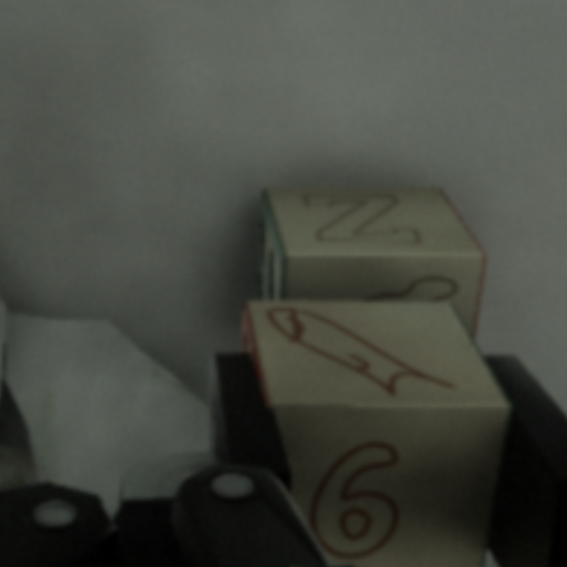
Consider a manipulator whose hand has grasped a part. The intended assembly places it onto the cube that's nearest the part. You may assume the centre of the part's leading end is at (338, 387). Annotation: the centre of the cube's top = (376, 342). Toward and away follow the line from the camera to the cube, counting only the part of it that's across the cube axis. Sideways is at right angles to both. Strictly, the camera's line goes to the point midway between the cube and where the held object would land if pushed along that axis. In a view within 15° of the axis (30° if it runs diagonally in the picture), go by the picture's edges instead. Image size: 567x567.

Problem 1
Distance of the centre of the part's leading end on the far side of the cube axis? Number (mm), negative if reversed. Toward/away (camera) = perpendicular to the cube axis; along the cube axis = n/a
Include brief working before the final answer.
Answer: Leading end at (338, 387), cube at (376, 342)
Gap along the axis ≈ 7.0 mm
Pushed straight on, it lands at (331, 364)
Its miss has a component of 7.1 px away from the camera
Scale that way ≈ 5.55 px/mm
Offset = 7.1 / 5.55 = 1.3 mm
So: +1.3

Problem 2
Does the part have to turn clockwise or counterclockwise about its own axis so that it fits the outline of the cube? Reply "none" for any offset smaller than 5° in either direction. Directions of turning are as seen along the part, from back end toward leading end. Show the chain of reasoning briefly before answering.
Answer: Across its leading end, its midline runs from (238, 386) to (440, 388)
Matched to the cube, that would run from (238, 387) to (440, 387)
So it's rolled about 0°
So: none

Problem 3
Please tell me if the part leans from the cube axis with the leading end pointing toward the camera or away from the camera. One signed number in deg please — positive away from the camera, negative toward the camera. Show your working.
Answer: If it were straight, the part would be seen about 32° from end-on
It's seen about 32° from end-on
Its back end leans 32 - 32 = 0°
So: 0

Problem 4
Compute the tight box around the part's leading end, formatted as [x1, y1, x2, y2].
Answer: [233, 299, 452, 469]

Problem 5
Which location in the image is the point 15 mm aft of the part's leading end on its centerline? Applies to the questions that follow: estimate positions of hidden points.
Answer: (356, 441)

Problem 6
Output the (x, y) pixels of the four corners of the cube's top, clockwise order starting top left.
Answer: (282, 254), (489, 254), (464, 424), (271, 423)

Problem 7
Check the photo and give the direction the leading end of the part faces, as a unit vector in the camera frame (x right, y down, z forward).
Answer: [0.03, -0.44, 0.90]

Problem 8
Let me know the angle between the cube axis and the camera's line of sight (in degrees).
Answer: 30

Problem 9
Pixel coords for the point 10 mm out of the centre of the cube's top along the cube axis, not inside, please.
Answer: (389, 373)

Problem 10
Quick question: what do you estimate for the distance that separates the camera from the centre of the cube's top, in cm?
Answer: 18.9 cm
